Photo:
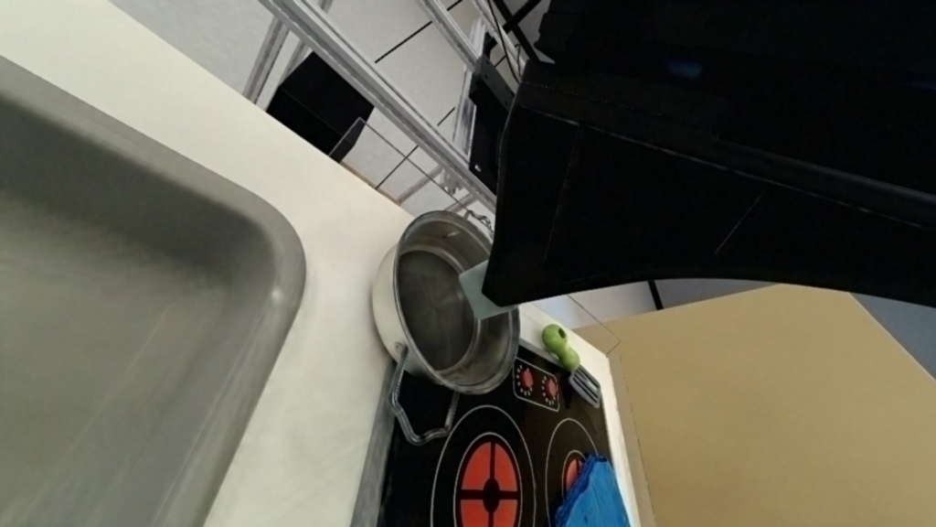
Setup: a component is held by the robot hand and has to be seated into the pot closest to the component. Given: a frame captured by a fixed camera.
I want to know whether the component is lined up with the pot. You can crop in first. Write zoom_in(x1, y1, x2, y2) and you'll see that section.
zoom_in(290, 140, 650, 500)
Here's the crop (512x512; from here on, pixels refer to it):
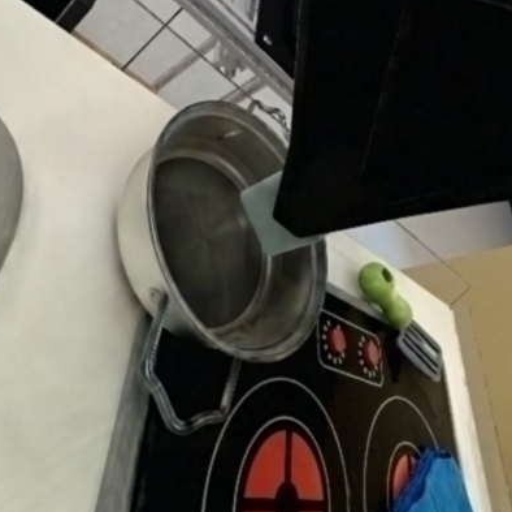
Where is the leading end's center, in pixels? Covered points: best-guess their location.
(271, 215)
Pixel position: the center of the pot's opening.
(255, 220)
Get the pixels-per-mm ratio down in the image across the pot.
2.6
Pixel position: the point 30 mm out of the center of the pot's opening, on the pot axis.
(318, 196)
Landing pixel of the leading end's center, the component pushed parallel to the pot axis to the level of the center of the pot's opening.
(245, 224)
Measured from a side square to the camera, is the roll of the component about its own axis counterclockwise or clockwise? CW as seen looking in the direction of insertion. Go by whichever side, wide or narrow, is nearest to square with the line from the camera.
counterclockwise
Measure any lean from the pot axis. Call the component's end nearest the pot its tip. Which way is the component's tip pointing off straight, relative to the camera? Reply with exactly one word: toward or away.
away
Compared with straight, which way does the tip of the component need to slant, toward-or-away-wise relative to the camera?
Toward the camera
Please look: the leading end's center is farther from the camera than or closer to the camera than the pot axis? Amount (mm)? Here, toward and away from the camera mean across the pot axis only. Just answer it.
6.6 mm closer
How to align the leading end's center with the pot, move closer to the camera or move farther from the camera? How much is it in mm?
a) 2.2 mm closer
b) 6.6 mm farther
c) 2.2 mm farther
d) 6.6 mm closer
b
